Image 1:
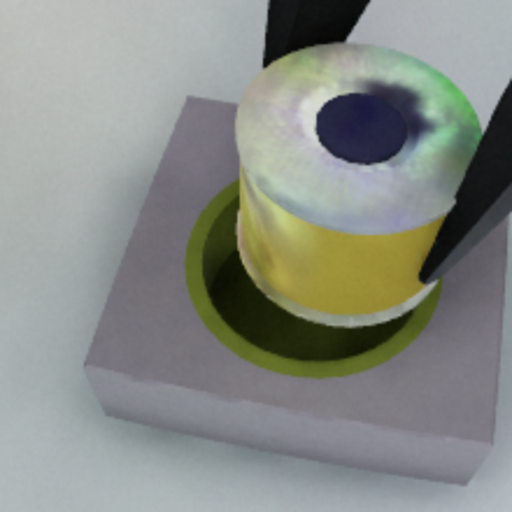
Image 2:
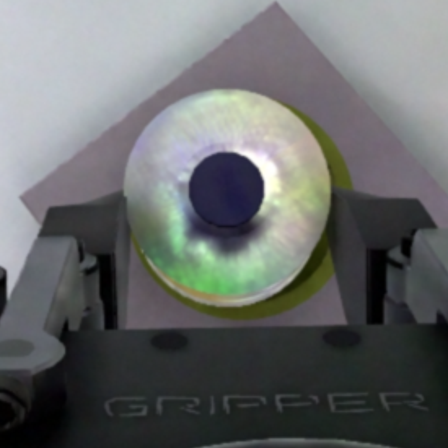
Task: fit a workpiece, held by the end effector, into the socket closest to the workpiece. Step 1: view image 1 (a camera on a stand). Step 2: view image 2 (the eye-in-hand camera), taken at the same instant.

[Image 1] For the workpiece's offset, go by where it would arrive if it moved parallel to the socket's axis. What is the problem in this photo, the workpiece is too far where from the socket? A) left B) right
B
